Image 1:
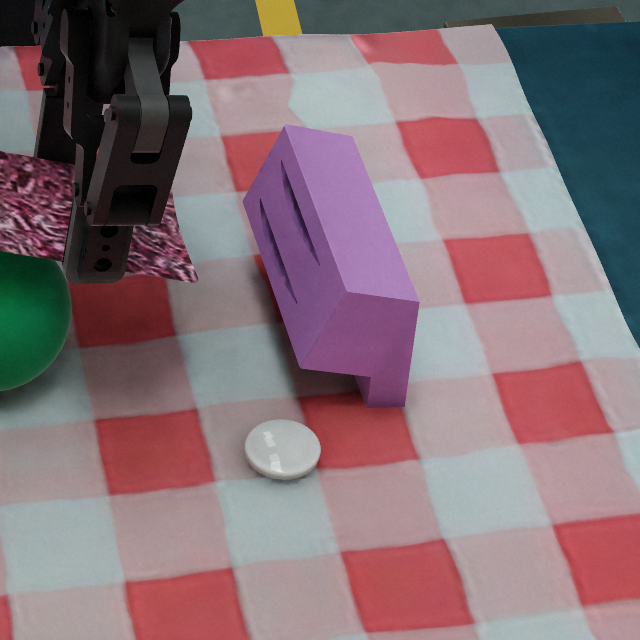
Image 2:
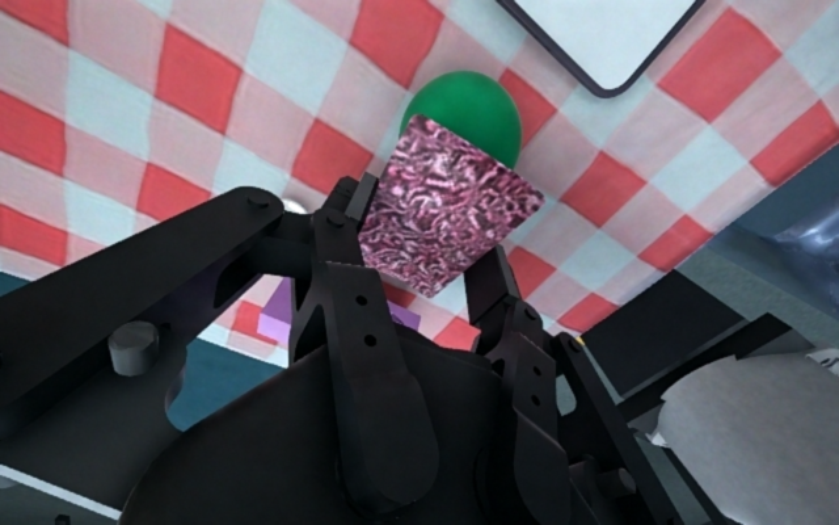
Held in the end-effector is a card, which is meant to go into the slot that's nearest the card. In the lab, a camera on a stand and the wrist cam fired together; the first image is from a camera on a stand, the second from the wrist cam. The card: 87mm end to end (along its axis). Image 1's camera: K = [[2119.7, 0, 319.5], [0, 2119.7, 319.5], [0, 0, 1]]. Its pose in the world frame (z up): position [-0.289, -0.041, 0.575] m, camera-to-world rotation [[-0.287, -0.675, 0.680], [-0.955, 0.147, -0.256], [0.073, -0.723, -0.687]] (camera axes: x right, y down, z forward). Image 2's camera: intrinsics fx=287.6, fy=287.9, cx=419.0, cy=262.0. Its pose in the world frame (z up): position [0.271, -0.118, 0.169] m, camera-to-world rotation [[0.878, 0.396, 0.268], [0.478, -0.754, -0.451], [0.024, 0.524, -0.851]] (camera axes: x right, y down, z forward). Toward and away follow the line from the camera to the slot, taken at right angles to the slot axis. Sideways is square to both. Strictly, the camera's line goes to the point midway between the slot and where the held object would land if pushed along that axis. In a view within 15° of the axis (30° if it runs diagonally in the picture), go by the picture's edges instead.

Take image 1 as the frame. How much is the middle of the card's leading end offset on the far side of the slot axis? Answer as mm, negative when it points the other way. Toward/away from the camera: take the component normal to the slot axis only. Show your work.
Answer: Image 1: leading end at [183, 234], slot at [275, 254]
Image 2: leading end at [387, 276], slot at [366, 302]
Let g be the gap along the axis, d the offset away from image 1's camera, and s the offset downward in image 1
s ≈ -2.5 mm
In image 1 it looks 35.9 mm out along the axis: 0.89 g + 0.46 d = 35.9
In image 2 it looks 0.3 mm across the axis (right is positive): 0.58 d - 0.82 s = 0.3
Solving: g = 41.9 mm, d = -3.0 mm
So: -3.0
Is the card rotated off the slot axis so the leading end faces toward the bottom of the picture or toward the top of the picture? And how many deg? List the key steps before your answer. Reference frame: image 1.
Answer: Leading end at [183, 234]
50 mm back along its center line: [62, 213]
If it were straight, that would be at [62, 216]
The difference has a component of 3.0 px toward the top of the picture
At about 2.68 px/mm, that's 3.0 / 2.68 = 1.1 mm
Its tail end leans asin(1.1 / 50) = 1° that way, so its leading end points toward the bottom of the picture
So: down, 1 deg
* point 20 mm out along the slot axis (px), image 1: [230, 248]
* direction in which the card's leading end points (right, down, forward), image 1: [0.87, 0.14, 0.47]
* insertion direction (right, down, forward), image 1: [0.87, 0.12, 0.48]
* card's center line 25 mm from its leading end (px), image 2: [407, 252]
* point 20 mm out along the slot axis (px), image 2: [376, 289]
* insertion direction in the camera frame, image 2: [-0.46, 0.52, 0.72]
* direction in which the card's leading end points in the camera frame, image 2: [-0.47, 0.51, 0.72]
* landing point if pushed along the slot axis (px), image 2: [363, 307]
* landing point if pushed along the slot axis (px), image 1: [279, 249]
